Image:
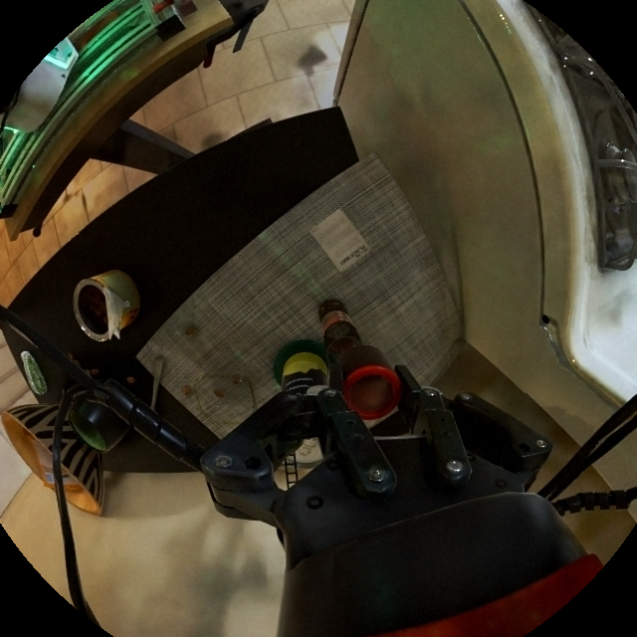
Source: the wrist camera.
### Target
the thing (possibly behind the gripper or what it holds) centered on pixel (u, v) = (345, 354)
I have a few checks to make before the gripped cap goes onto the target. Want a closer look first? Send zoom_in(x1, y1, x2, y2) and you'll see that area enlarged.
zoom_in(280, 290, 430, 440)
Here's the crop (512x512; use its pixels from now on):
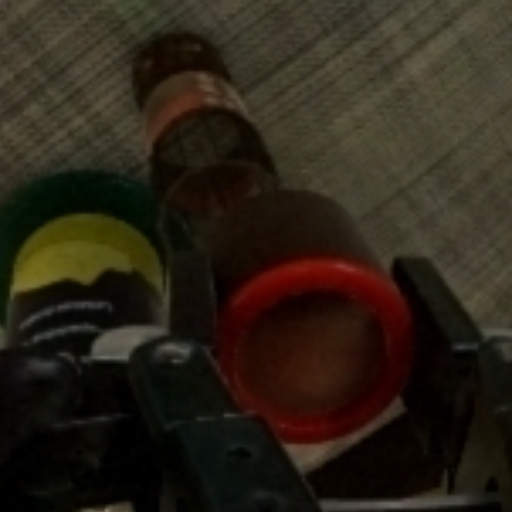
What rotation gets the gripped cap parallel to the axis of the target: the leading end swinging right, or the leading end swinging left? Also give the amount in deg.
2° left
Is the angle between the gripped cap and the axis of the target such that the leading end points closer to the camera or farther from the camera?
farther
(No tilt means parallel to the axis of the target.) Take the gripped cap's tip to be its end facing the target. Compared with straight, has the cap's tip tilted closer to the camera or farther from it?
Farther from the camera.
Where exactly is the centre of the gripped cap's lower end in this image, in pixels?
[283, 274]
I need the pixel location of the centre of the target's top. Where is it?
[224, 220]
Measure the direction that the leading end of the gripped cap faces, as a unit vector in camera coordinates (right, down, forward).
[0.04, -0.24, 0.97]
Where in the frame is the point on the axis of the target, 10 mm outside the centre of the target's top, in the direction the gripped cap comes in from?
[230, 240]
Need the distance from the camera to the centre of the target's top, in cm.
21.7 cm
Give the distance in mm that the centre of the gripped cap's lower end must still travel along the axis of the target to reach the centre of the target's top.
32 mm
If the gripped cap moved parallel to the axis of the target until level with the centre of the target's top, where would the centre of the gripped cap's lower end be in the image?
[258, 204]
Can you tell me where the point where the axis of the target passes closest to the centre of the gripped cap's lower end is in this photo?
[244, 291]
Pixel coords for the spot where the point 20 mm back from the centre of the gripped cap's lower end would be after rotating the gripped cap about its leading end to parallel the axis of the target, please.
[302, 328]
